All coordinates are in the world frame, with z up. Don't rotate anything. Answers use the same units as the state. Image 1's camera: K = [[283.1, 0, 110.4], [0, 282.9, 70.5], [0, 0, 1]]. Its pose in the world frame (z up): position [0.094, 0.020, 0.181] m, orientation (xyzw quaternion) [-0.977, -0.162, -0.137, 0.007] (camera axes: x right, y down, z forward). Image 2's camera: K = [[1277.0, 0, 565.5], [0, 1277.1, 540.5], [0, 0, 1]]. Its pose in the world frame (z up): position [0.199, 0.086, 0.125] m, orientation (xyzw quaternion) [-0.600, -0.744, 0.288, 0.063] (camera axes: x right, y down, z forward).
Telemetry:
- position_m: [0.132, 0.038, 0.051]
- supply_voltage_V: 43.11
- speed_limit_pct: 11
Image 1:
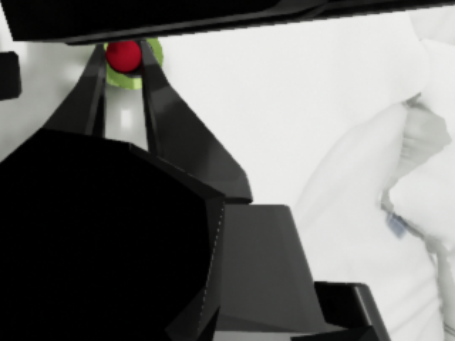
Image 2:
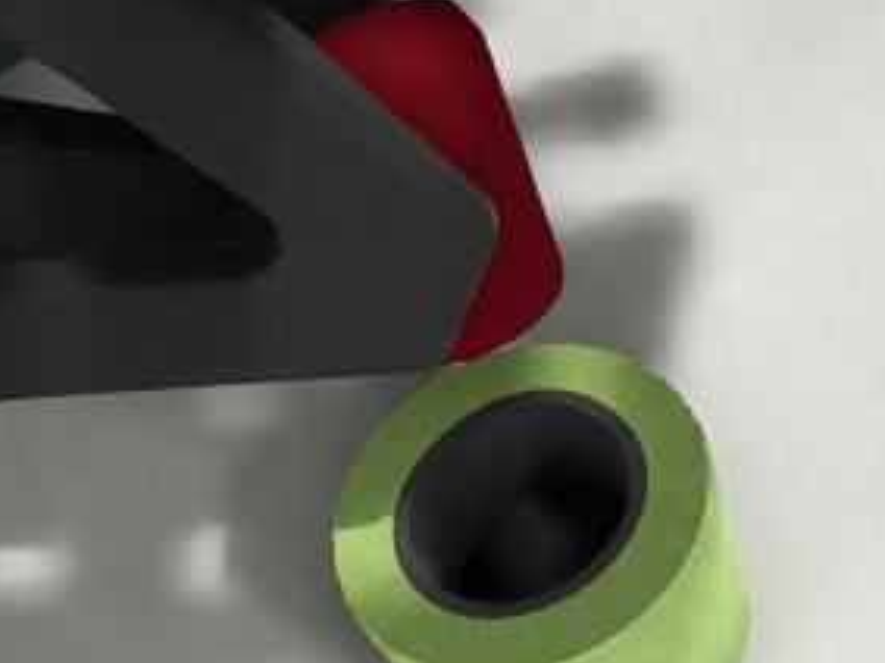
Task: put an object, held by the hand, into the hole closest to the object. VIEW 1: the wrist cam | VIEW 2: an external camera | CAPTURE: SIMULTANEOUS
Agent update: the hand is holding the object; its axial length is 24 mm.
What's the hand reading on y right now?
0.038 m
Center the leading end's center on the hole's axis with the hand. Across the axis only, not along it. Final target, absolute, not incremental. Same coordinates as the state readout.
[0.143, 0.041, 0.051]
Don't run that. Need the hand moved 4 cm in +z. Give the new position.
[0.132, 0.038, 0.091]
